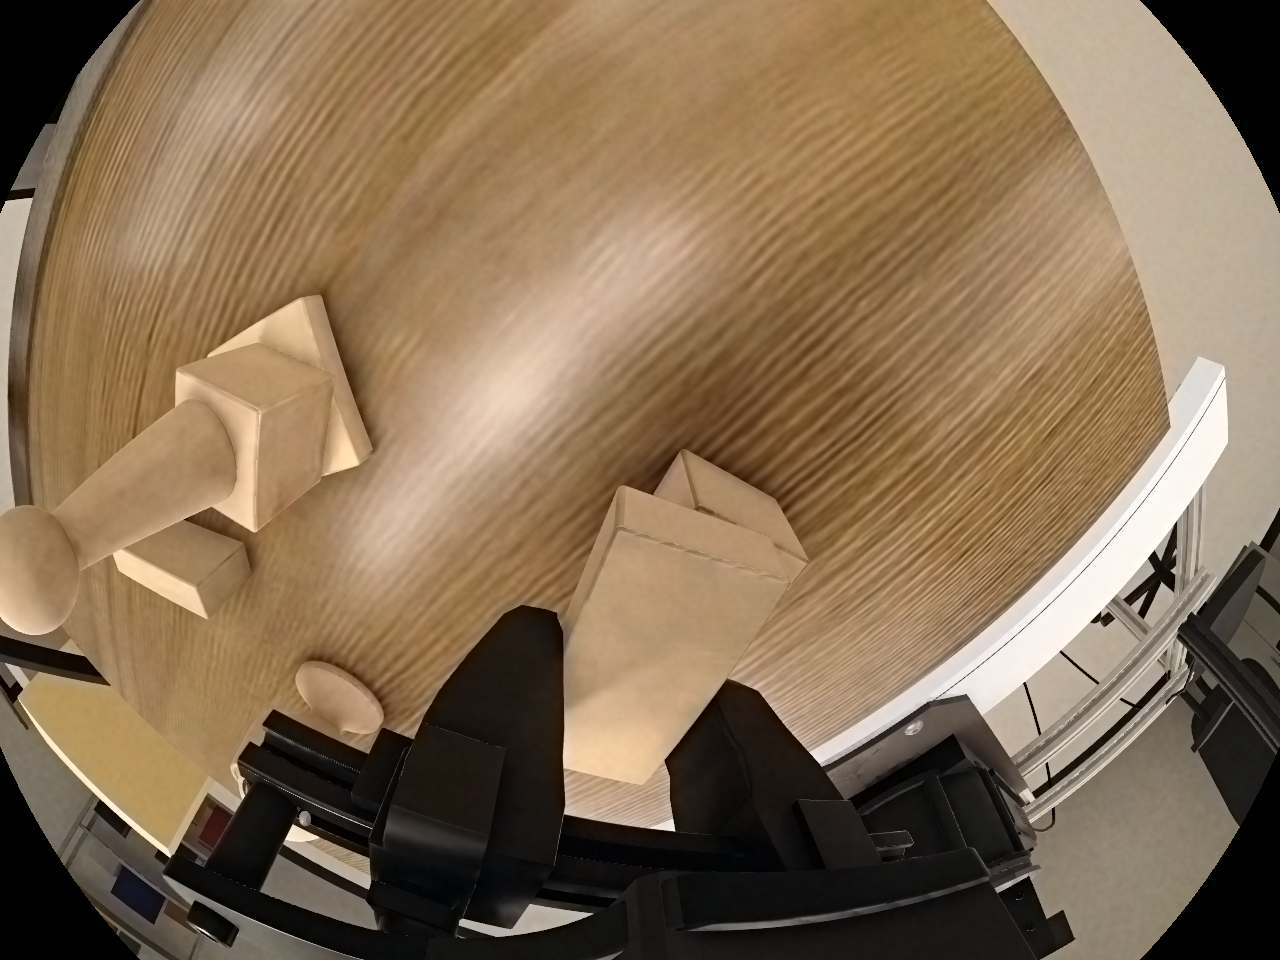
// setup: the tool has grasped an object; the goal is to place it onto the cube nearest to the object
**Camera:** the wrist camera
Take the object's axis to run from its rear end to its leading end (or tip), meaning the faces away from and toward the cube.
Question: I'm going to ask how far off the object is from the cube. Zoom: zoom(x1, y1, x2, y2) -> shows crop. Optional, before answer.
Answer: zoom(230, 290, 850, 910)
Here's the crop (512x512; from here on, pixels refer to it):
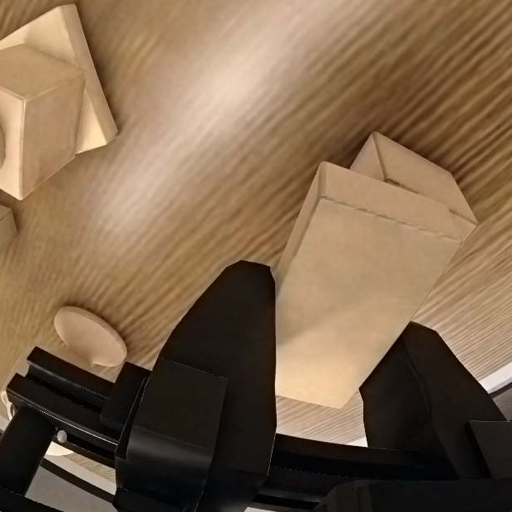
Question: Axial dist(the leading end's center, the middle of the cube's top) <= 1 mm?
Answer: no
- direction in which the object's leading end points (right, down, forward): [-0.02, -0.40, 0.92]
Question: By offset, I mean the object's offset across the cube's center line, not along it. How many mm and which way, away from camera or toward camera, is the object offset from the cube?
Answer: 1.9 mm away from the camera.
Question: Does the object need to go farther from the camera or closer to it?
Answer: Closer to the camera, by 1.9 mm.
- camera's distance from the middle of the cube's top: 10.2 cm
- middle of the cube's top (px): x=403, y=247
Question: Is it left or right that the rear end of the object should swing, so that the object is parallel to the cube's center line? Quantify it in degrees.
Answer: 1° left
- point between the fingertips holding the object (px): x=320, y=324
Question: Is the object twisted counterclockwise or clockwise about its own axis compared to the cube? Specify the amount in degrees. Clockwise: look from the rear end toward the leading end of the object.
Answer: 7° counterclockwise
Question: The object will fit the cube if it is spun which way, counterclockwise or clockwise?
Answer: clockwise
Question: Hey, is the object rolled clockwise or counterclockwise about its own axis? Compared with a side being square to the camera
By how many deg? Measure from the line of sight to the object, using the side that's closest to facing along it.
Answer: 22° clockwise
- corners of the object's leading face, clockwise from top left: x=321, y=158, x=448, y=203, x=341, y=369, x=245, y=345
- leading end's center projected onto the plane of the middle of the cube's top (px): x=333, y=261
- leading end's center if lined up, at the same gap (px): x=409, y=273
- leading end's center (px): x=333, y=288
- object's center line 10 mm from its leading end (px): x=333, y=318
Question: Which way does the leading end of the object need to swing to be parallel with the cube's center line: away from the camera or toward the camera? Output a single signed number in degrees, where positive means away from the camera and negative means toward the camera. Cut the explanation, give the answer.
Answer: -1
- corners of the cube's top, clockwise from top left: x=386, y=175, x=482, y=224, x=415, y=303, x=323, y=267
